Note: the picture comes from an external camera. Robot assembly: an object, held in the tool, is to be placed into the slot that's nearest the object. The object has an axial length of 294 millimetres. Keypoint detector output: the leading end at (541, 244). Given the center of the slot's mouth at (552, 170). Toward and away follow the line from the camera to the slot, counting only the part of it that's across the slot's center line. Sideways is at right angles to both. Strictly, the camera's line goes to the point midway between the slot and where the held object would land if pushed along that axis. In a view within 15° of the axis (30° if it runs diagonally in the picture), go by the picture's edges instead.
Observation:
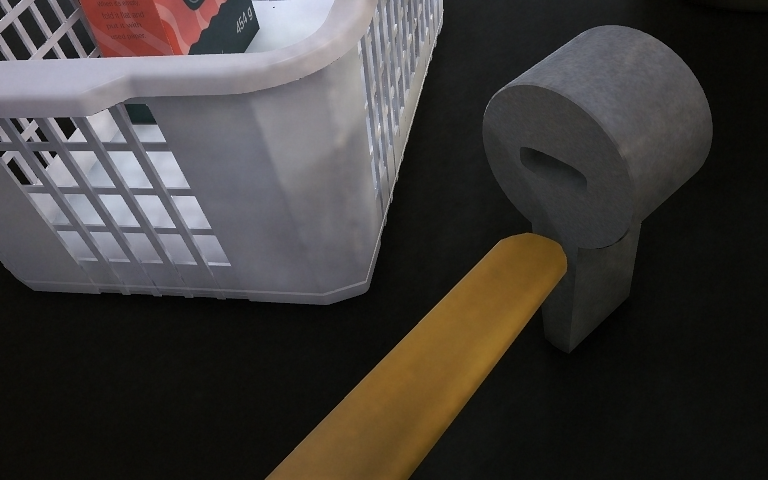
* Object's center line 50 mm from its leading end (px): (444, 359)
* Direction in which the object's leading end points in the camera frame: [0.58, -0.52, 0.63]

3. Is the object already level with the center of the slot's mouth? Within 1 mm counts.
No
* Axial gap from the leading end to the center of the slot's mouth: 13 mm
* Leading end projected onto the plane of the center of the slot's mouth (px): (573, 218)

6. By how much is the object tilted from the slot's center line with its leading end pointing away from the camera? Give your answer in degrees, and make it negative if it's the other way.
15

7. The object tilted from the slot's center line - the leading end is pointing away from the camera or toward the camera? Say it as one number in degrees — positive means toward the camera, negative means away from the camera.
-15

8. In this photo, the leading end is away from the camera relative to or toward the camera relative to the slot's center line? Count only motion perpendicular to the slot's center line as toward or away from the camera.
Away

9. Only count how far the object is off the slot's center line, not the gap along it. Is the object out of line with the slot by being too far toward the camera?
No
